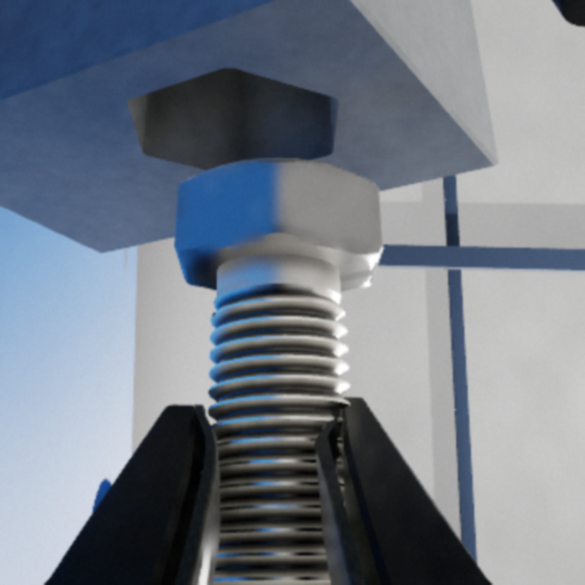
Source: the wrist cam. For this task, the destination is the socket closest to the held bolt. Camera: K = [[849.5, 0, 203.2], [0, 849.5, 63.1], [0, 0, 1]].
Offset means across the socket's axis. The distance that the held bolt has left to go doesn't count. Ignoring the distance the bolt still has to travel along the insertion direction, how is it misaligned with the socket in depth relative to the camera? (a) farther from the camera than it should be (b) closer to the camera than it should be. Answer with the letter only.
b
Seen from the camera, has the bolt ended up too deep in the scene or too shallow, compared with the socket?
Too shallow
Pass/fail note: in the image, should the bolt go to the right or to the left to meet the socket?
To the left
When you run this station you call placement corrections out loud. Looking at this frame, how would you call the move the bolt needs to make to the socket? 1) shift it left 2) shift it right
1
